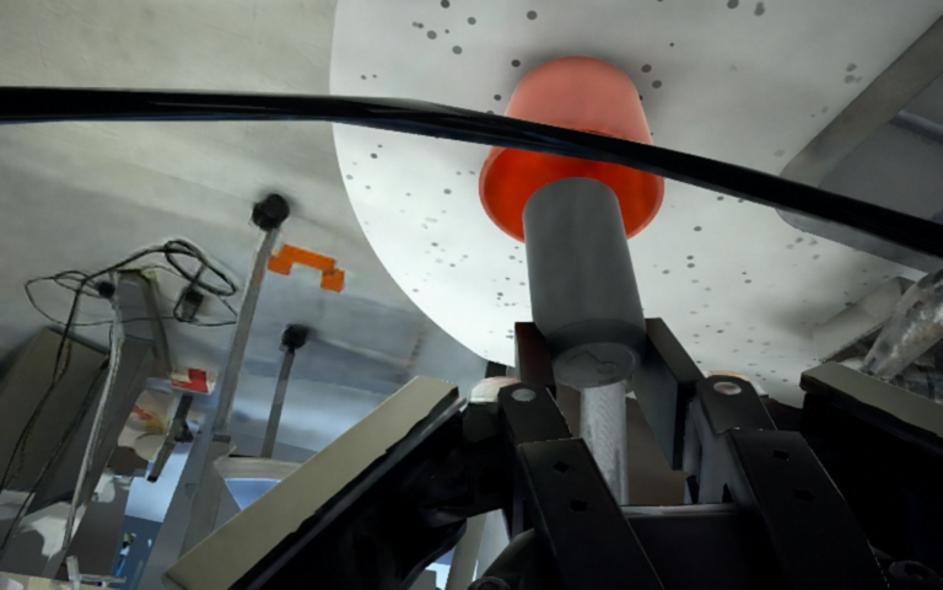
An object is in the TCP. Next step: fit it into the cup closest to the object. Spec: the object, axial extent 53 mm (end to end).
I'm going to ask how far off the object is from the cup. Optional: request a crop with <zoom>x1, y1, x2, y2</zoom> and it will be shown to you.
<zoom>310, 0, 840, 530</zoom>
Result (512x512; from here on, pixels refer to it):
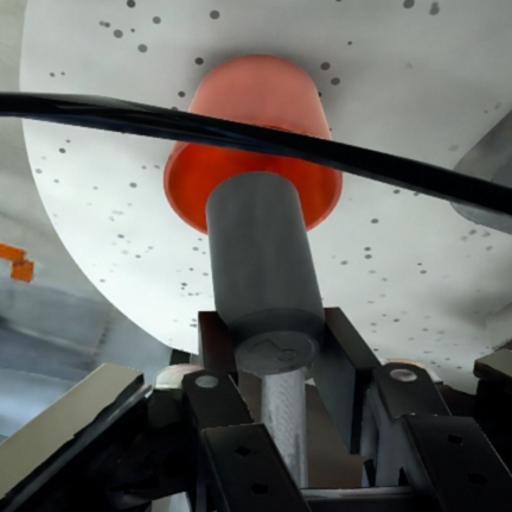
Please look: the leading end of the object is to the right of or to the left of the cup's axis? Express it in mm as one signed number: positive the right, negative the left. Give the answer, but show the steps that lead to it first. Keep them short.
Leading end at [251, 201], cup at [250, 189]
Gap along the axis ≈ 12.1 mm
Pushed straight in, it lands at [252, 172]
Its miss has a component of 1.1 px to the right
Scale that way ≈ 3.16 px/mm
Offset = 1.1 / 3.16 = 0.3 mm
So: 0.3
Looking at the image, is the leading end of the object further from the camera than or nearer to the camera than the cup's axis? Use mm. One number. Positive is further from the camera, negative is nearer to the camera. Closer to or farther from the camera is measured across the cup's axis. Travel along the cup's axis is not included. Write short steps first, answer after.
Leading end at [251, 201], cup at [250, 189]
Gap along the axis ≈ 12.1 mm
Pushed straight in, it lands at [252, 172]
Its miss has a component of 17.4 px nearer to the camera
Scale that way ≈ 2.23 px/mm
Offset = 17.4 / 2.23 = 7.8 mm
So: -7.8
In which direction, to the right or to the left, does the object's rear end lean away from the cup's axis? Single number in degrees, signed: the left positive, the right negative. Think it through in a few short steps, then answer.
Leading end at [251, 201]
50 mm back along its center line: [273, 343]
If it were straight, that would be at [243, 345]
The difference has a component of 30.2 px to the right
At about 3.95 px/mm, that's 30.2 / 3.95 = 7.6 mm
Its rear end leans asin(7.6 / 50) = 9° that way, so its leading end points to the left
So: -9
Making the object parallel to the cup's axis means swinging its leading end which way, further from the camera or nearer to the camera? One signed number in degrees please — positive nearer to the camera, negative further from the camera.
1
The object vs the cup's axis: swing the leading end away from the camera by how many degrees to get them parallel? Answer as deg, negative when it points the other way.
-1
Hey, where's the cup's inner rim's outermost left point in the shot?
[168, 186]
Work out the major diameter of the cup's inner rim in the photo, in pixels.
168
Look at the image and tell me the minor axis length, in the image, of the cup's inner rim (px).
116
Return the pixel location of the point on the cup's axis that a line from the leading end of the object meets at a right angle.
[249, 218]
